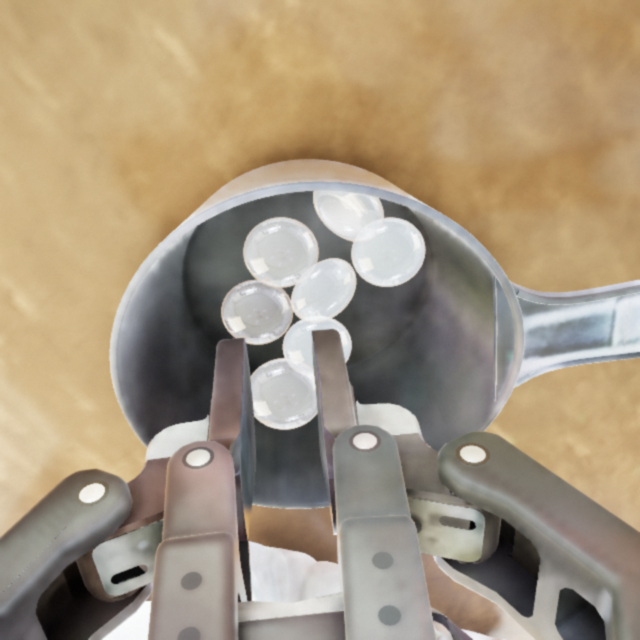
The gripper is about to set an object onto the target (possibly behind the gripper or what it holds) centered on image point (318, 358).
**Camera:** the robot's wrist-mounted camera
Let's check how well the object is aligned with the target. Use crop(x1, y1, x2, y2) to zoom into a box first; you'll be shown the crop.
crop(190, 300, 360, 470)
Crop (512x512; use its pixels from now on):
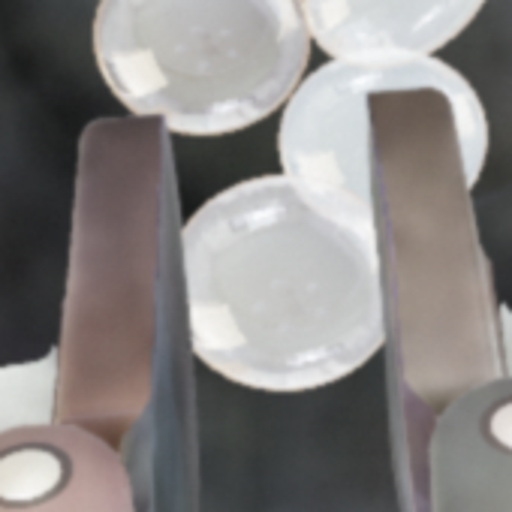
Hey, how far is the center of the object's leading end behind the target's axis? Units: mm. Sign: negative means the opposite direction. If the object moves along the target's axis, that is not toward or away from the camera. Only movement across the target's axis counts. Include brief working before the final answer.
Leading end at x=285, y=262, target at x=387, y=176
Gap along the axis ≈ 16.3 mm
Pushed straight on, it lands at x=279, y=150
Its miss has a component of 35.5 px toward the viewer
Scale that way ≈ 9.16 px/mm
Offset = 35.5 / 9.16 = 3.9 mm
Answer: -3.9
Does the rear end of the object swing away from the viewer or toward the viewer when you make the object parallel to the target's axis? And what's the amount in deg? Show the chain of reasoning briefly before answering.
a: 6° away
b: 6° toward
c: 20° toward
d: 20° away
If it were straight, the object would be seen about 37° from end-on
It's seen about 31° from end-on
Its rear end leans 37 - 31 = 6° toward the viewer, so its leading end points away from the viewer
Answer: a
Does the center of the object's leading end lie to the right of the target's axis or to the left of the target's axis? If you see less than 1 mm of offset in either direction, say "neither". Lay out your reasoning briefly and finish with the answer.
Leading end at x=285, y=262, target at x=387, y=176
Gap along the axis ≈ 16.3 mm
Pushed straight on, it lands at x=279, y=150
Its miss has a component of 105.8 px to the left
Scale that way ≈ 11.18 px/mm
Offset = 105.8 / 11.18 = 9.5 mm
Answer: Left
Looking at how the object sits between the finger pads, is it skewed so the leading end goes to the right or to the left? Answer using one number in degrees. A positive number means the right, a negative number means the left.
0
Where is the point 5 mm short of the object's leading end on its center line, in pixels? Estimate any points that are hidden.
x=286, y=293
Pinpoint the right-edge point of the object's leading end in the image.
x=393, y=252
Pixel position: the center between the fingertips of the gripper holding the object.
x=278, y=206
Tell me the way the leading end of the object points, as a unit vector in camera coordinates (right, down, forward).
[-0.07, -0.43, 0.90]
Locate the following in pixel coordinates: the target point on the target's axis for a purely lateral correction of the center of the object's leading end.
x=401, y=288
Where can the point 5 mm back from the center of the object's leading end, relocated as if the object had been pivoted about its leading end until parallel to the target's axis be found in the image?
x=287, y=299
